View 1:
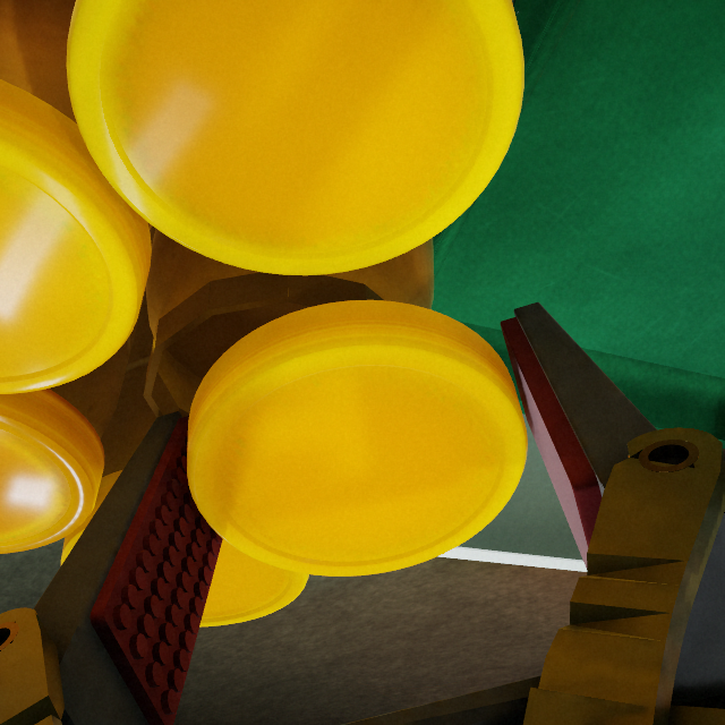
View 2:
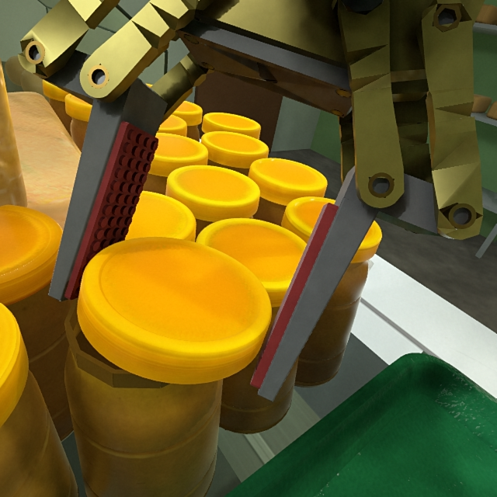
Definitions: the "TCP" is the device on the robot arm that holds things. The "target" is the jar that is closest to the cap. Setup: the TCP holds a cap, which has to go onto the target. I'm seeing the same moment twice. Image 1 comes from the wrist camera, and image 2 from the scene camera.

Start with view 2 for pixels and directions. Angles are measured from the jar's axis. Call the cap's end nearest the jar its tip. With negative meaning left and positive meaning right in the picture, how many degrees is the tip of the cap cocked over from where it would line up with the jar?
-8°

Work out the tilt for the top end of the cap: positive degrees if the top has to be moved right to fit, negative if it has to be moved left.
-8°

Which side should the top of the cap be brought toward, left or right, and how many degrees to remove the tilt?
Left, 8°

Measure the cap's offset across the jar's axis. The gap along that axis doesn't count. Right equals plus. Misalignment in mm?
10 mm

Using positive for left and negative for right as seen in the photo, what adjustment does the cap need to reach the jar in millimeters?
+10 mm

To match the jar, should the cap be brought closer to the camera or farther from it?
Farther

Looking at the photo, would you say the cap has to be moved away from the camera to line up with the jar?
Yes

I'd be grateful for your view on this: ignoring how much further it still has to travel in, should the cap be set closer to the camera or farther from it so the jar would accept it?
farther

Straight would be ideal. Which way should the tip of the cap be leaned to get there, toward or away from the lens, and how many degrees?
Away from the lens, 5°

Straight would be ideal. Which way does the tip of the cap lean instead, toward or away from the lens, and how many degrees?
Toward the lens, 5°

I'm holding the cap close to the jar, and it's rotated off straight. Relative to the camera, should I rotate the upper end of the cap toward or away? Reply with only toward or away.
toward
